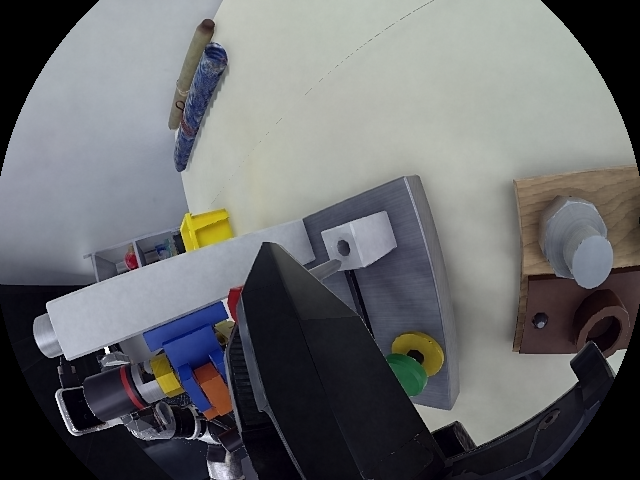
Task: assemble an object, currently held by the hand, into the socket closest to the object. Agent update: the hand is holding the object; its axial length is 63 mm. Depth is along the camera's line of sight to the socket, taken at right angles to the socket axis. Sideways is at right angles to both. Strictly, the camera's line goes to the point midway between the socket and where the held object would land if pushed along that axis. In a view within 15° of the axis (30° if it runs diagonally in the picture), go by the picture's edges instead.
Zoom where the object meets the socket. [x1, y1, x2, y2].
[280, 220, 380, 320]
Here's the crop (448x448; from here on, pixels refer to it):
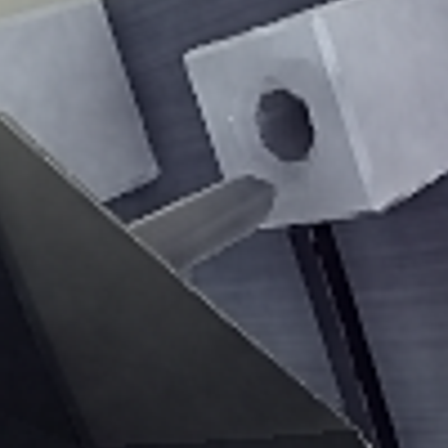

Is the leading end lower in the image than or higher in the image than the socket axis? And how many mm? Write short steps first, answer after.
Leading end at [267, 190], socket at [273, 131]
Gap along the axis ≈ 4.6 mm
Pushed straight in, it lands at [292, 177]
Its miss has a component of 50.4 px toward the bottom of the picture
Scale that way ≈ 8.43 px/mm
Offset = 50.4 / 8.43 = 6.0 mm
=> 6.0 mm lower

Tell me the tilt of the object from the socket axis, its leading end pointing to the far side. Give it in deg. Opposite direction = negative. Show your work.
If it were straight, the object would be seen about 47° from end-on
It's seen about 33° from end-on
Its back end leans 47 - 33 = 14° to the near side, so its leading end points to the far side
=> 14

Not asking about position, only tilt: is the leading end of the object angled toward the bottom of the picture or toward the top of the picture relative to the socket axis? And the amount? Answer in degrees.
0°
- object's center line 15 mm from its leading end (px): [196, 227]
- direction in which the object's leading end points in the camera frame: [0.56, -0.17, 0.81]
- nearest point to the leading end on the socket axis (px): [247, 143]
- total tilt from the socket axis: 14°
